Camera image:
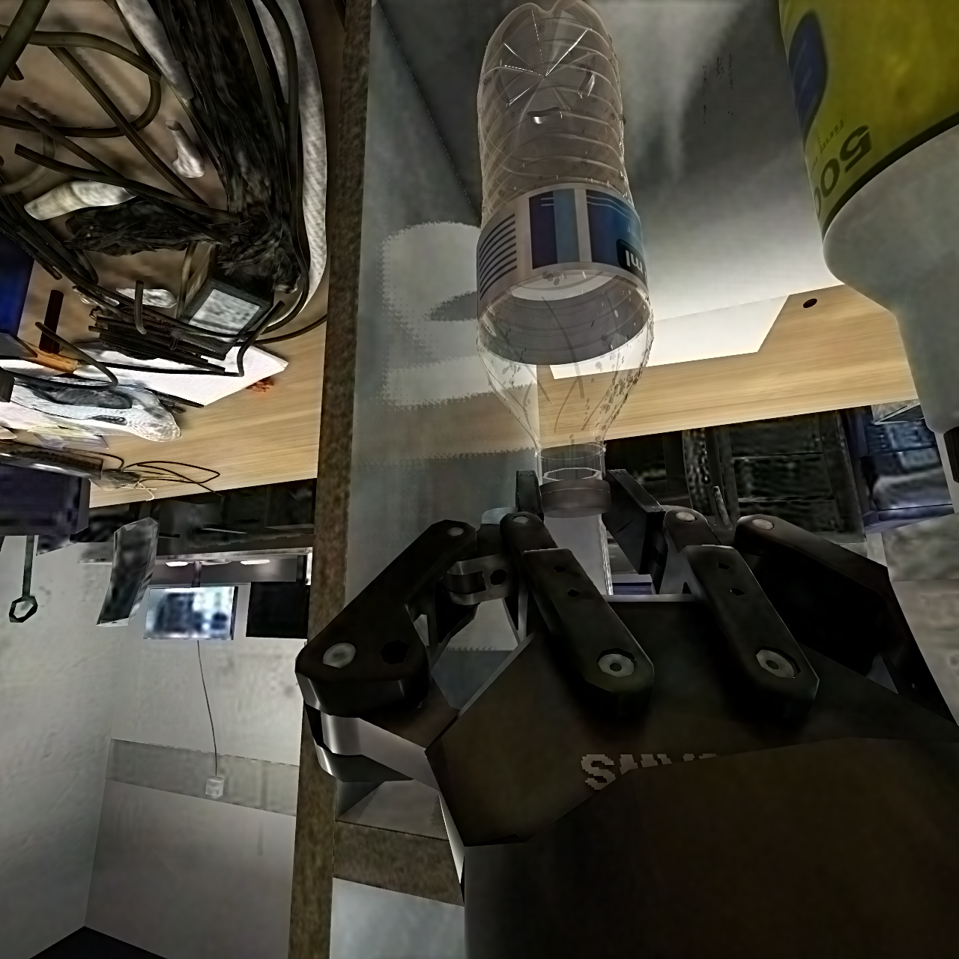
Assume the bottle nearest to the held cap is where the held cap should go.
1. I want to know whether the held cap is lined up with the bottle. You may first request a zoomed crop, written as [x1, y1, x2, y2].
[500, 440, 620, 560]
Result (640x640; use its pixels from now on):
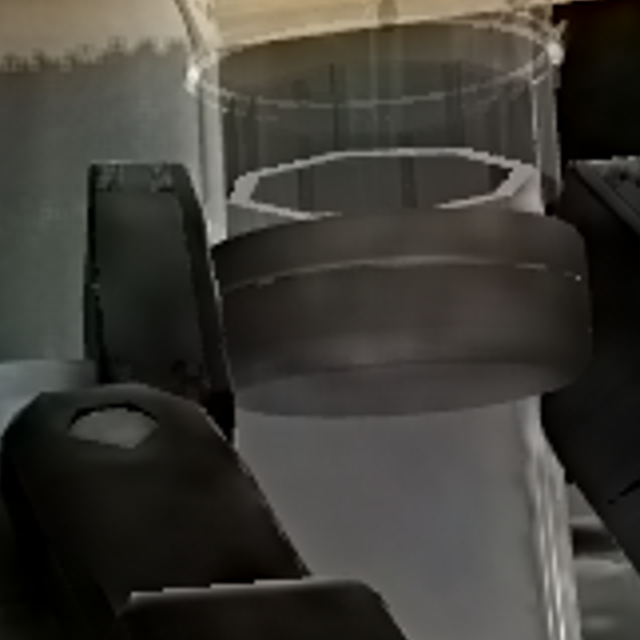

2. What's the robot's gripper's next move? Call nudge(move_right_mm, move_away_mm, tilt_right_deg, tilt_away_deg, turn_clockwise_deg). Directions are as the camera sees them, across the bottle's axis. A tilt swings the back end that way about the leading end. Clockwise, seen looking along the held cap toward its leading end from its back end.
nudge(-0.1, -1.5, -1, 1, 0)
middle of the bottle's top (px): (378, 185)
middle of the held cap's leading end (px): (384, 252)
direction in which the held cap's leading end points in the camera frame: [-0.03, -0.97, 0.24]
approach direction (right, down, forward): [-0.02, -0.97, 0.22]
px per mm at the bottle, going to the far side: 3.3
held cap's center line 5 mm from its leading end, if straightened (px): (389, 324)
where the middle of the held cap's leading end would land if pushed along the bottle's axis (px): (380, 190)
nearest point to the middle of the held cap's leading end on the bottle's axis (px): (382, 247)
